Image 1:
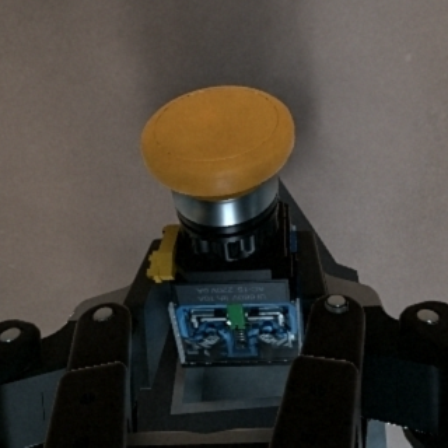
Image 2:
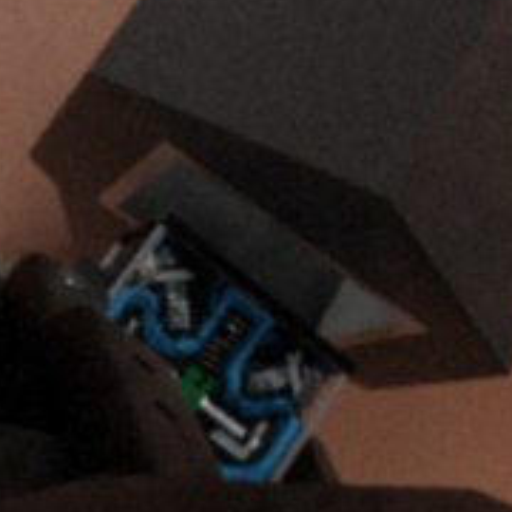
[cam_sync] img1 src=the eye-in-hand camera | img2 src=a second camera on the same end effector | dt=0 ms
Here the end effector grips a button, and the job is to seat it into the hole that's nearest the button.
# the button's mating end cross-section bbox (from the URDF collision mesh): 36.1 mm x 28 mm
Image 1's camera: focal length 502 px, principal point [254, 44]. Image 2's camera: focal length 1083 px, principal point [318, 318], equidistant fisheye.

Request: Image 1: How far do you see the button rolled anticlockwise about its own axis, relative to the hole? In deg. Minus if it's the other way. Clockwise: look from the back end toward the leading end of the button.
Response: -1

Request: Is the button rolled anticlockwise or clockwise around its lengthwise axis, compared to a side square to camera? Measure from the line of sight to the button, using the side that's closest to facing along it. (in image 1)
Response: Clockwise

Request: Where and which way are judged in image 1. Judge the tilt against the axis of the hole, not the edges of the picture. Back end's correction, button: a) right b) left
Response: b

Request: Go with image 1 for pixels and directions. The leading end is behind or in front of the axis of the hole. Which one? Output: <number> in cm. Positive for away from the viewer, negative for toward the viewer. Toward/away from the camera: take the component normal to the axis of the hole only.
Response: 0.31

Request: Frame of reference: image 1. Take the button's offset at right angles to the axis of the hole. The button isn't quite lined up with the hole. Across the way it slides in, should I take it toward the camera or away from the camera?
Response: toward

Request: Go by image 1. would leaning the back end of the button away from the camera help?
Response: no

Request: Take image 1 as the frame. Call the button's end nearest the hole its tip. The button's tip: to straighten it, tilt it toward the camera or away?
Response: Away, by 3°.

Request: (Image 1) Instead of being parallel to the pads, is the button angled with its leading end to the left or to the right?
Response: Right
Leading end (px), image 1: [245, 322]
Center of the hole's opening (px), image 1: [251, 341]
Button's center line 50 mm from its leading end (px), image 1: [227, 202]
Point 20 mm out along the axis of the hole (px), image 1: [239, 303]
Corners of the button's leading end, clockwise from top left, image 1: [194, 286], [299, 282], [304, 365], [181, 368]
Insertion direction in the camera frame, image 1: [0.16, 0.86, 0.49]
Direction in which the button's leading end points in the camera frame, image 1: [0.09, 0.90, 0.43]
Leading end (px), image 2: [233, 296]
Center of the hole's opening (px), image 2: [251, 260]
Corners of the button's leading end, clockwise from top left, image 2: [121, 233], [169, 210], [357, 365], [285, 365]
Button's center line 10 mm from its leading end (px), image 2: [196, 347]
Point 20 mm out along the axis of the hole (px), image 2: [188, 370]
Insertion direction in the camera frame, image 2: [0.45, -0.83, 0.32]
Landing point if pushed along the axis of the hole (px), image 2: [250, 267]
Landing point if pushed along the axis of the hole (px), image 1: [248, 332]

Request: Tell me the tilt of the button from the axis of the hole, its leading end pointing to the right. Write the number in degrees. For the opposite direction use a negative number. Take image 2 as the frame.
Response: 5
